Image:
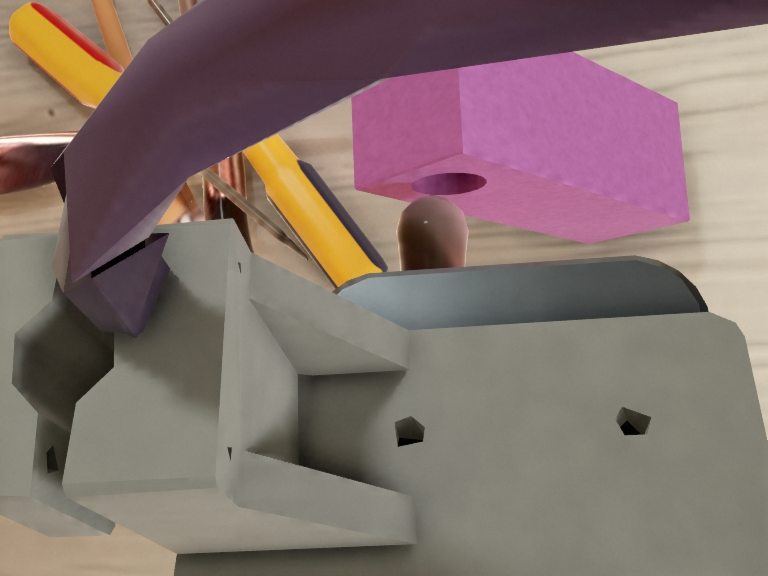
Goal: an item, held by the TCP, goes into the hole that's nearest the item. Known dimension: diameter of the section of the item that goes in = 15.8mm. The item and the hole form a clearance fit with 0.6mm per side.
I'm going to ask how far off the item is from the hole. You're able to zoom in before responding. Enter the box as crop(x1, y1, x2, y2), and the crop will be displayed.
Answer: crop(290, 90, 500, 300)
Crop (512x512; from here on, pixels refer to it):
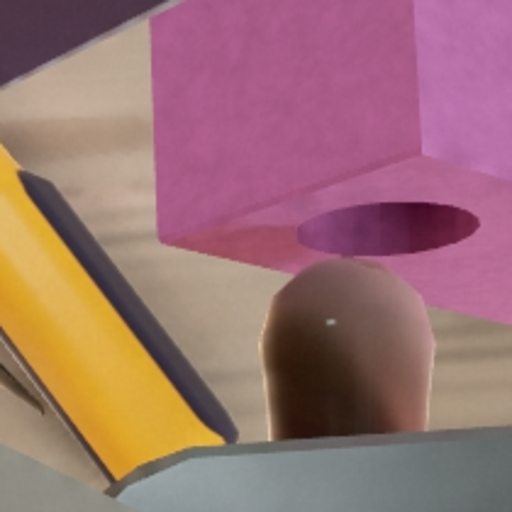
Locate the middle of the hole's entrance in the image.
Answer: x=387, y=230
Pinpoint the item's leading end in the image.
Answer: x=343, y=262
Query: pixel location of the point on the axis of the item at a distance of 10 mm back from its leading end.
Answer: x=349, y=365
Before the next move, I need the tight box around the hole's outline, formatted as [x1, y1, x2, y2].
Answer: [295, 201, 479, 256]
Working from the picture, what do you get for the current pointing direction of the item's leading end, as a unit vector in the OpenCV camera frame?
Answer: [-0.04, -0.95, 0.30]
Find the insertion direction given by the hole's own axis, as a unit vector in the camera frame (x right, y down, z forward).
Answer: [-0.04, -0.98, 0.18]
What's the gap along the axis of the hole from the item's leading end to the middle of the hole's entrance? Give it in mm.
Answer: 2.8 mm
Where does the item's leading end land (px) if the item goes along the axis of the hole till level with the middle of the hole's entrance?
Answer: x=341, y=233
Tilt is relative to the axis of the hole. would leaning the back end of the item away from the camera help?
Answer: yes
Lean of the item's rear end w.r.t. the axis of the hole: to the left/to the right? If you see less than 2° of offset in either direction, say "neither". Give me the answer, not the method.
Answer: neither
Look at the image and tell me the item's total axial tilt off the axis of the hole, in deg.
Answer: 7°
